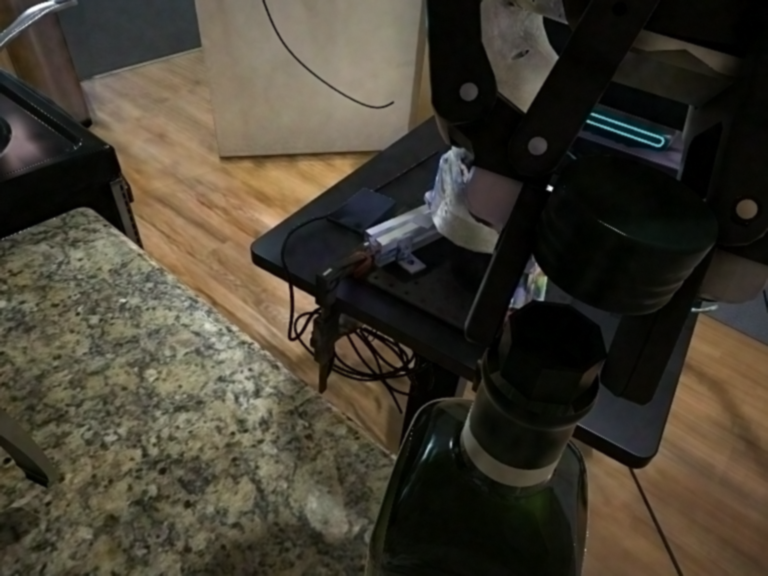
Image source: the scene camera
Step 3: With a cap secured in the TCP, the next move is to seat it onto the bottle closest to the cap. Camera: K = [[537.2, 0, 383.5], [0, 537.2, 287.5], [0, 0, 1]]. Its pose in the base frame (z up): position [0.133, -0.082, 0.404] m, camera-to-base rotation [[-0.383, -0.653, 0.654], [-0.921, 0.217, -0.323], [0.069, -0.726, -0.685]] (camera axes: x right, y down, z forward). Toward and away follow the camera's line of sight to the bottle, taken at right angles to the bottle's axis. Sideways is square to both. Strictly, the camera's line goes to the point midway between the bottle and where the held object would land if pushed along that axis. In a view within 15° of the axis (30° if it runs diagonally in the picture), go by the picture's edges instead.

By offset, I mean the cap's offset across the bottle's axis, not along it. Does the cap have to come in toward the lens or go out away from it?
out
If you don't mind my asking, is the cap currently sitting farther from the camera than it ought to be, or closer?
closer
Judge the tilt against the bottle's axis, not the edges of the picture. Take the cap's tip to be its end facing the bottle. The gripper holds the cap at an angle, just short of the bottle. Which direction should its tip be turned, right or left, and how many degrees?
Right, 6 degrees
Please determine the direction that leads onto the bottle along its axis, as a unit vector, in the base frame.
[0.00, 0.00, -1.00]
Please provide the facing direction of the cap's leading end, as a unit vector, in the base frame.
[0.07, 0.08, -0.99]
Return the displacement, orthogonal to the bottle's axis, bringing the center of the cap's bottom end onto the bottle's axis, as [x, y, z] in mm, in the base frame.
[3.9, -1.6, 0.0]
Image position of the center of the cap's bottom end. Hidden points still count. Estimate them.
(599, 261)
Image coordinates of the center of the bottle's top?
(557, 334)
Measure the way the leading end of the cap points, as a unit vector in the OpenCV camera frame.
[-0.17, 0.69, 0.70]
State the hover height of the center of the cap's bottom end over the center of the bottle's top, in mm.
28.4 mm
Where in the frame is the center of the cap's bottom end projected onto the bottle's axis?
(594, 249)
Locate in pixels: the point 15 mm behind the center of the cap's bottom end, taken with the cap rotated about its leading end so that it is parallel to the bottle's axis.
(626, 203)
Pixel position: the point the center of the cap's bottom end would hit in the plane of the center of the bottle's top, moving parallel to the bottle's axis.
(561, 346)
